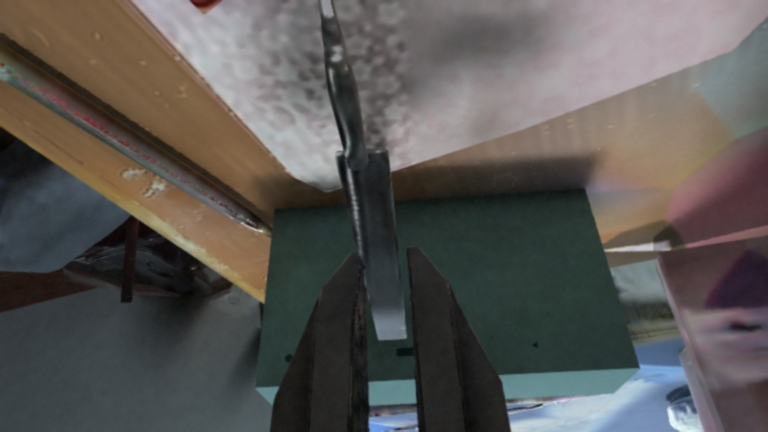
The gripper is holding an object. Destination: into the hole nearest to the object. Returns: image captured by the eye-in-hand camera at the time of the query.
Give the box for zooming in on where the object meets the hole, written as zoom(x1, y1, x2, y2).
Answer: zoom(330, 250, 450, 370)
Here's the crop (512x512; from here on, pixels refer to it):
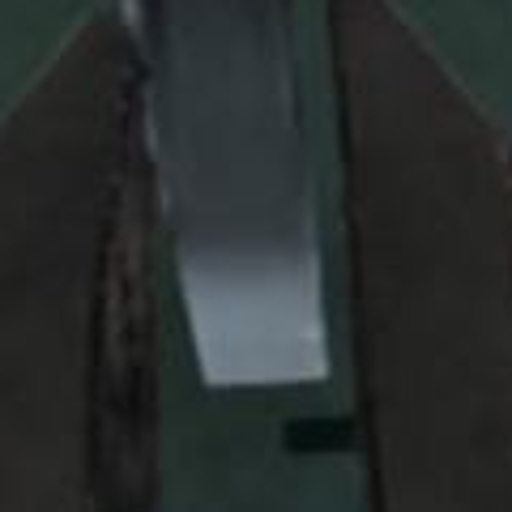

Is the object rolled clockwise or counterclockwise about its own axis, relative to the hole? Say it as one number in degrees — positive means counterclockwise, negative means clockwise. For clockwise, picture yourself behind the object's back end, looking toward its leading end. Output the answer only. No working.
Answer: 0

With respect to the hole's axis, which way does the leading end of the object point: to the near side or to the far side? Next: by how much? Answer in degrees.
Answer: 1° to the far side

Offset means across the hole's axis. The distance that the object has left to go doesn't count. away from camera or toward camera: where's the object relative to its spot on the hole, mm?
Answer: away from camera, 2.0 mm
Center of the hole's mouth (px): (345, 433)
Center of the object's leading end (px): (266, 372)
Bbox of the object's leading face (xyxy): [205, 357, 329, 387]
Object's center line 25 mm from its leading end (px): (244, 247)
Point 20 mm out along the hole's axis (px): (337, 343)
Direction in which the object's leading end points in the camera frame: [0.07, 0.54, 0.84]
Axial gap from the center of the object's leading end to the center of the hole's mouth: 10.8 mm
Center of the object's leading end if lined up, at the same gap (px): (341, 387)
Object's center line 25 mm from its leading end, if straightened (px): (245, 241)
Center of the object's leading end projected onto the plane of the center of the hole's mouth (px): (274, 419)
